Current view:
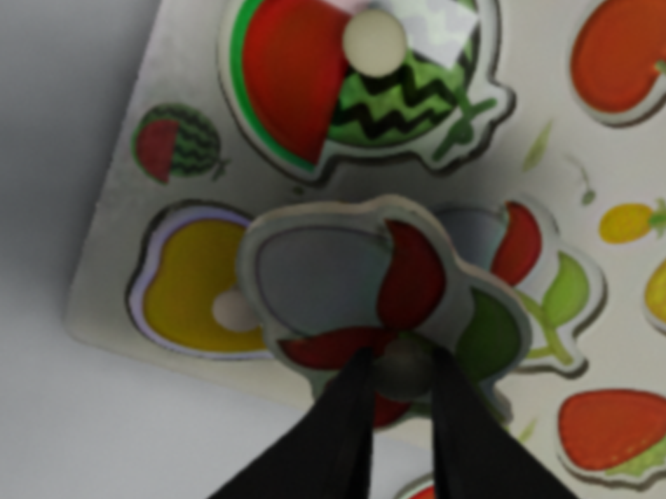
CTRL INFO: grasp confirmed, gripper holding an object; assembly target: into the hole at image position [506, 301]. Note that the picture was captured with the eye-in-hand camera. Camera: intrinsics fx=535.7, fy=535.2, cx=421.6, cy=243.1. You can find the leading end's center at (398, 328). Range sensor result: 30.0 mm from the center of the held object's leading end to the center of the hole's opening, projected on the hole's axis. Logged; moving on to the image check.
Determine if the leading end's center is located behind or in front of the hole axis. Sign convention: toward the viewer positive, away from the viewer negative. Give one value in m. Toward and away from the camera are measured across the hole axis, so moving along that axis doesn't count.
0.024
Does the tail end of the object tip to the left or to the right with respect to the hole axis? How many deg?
left, 6 degrees
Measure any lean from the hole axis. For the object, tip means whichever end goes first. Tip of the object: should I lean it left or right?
Left.
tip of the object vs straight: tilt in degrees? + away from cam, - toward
-4°
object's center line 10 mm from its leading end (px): (397, 362)
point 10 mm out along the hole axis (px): (515, 323)
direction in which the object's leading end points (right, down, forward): [-0.01, -0.57, 0.82]
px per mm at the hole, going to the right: 3.5
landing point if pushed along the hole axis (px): (391, 257)
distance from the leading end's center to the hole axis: 0.037 m
